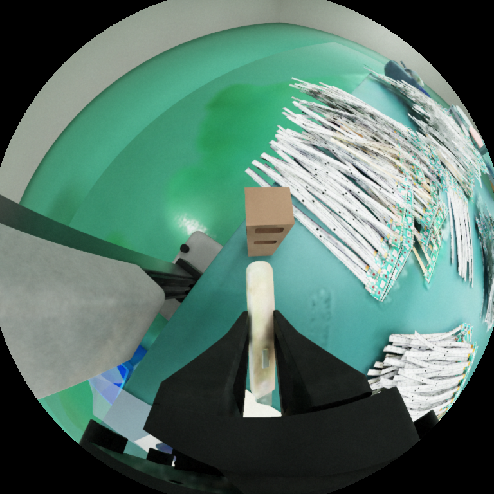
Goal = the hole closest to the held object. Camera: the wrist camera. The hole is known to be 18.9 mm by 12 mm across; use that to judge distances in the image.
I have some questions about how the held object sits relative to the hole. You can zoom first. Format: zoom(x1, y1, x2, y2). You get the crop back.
zoom(160, 180, 320, 340)
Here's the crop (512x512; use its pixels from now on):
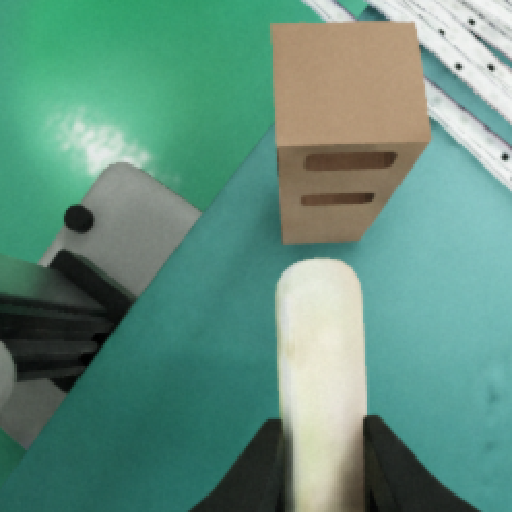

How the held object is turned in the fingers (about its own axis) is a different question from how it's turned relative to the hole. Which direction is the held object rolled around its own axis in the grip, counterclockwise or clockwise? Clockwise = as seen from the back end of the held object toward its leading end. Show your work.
Across its leading end, its midline runs from [291, 259] to [341, 260]
Square in the fingers, that would run from [289, 261] to [344, 258]
So it's rolled about 23° clockwise
Answer: Clockwise

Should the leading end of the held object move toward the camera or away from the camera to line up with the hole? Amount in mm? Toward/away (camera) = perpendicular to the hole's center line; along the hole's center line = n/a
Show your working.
Leading end at [317, 260], hole at [350, 161]
Gap along the axis ≈ 19.4 mm
Pushed straight in, it lands at [312, 168]
Its miss has a component of 4.7 px away from the camera
Scale that way ≈ 1.4 px/mm
Offset = 4.7 / 1.4 = 3.4 mm
Answer: Toward, 3.4 mm

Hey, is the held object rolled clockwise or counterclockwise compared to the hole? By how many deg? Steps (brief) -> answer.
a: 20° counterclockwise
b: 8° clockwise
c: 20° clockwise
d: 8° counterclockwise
Across its leading end, its midline runs from [291, 259] to [341, 260]
Matched to the hole, that would run from [289, 261] to [344, 258]
So it's rolled about 20° clockwise
Answer: c

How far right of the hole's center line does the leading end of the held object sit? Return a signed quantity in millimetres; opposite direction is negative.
-8.0

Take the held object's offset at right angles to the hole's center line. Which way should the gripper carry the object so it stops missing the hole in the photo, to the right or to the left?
It should carry it to the right.

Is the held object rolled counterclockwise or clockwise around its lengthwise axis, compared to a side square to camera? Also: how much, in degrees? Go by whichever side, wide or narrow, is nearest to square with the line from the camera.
Clockwise, 24°

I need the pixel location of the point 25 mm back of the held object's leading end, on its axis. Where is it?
[321, 382]

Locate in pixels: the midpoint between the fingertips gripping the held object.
[322, 439]

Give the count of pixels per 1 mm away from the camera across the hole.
1.4

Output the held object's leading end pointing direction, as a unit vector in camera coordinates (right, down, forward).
[-0.03, -0.98, 0.21]

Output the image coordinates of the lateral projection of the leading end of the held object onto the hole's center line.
[356, 255]
